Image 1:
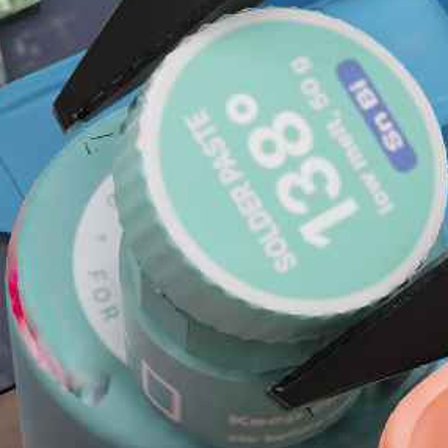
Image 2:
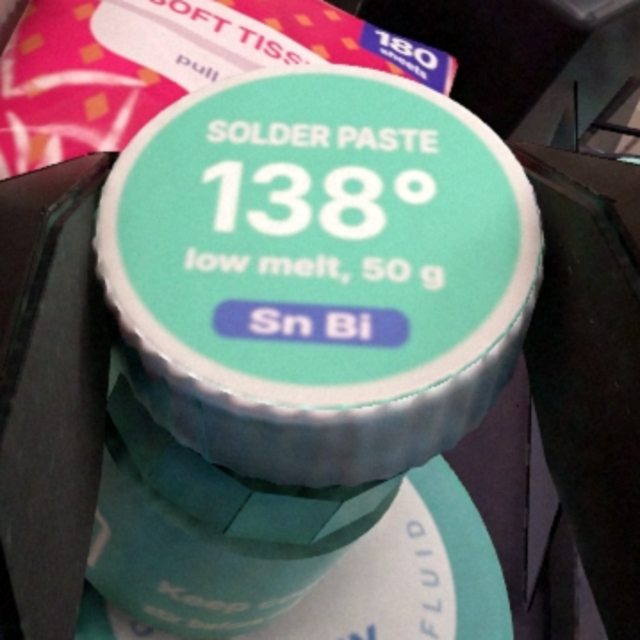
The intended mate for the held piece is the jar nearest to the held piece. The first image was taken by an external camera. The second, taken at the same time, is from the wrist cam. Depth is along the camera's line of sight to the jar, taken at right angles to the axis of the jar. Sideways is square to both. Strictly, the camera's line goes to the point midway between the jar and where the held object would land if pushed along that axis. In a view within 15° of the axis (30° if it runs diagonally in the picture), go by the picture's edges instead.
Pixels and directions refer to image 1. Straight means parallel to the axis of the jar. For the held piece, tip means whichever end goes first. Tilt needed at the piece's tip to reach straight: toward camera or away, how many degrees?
Toward, 12.7°

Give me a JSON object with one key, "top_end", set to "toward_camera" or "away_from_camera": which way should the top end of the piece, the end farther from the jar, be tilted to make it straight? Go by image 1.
{"top_end": "away_from_camera"}

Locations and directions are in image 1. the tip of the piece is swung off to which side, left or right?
left

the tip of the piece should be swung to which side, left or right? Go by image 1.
right

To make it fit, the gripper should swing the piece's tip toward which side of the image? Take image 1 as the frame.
Right
